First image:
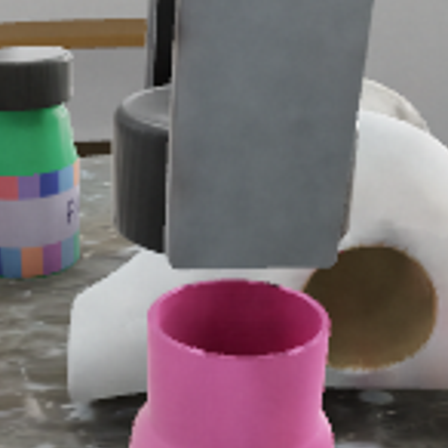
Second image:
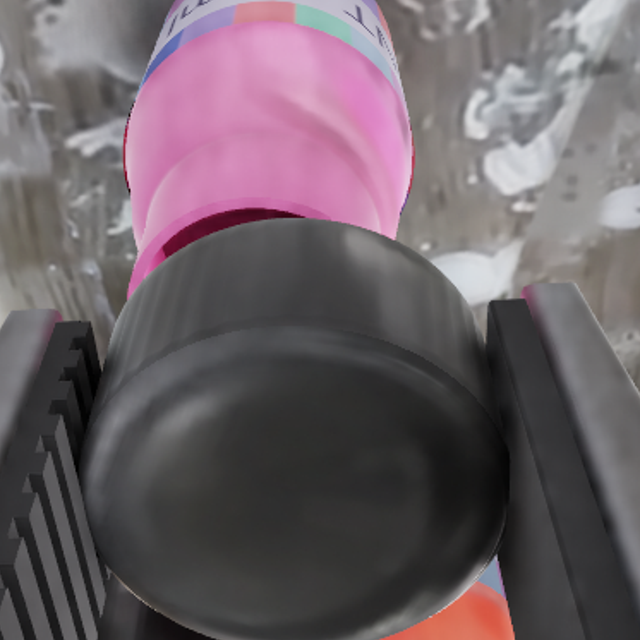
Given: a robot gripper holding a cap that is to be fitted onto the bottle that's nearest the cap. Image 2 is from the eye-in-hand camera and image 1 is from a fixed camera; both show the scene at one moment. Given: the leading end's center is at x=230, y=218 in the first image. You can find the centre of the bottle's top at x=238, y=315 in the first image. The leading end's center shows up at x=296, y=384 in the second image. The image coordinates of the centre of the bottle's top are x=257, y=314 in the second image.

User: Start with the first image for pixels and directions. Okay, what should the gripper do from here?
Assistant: Move the cap 2.1 mm to the right and 4.0 mm toward the viewer. Then push it straight on.
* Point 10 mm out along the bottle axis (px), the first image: x=242, y=255
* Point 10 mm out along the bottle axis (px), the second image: x=253, y=370
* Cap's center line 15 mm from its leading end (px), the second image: x=294, y=494
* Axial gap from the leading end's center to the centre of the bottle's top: 14.3 mm
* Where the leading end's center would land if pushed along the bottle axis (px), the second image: x=297, y=302
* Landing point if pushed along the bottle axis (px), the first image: x=226, y=304
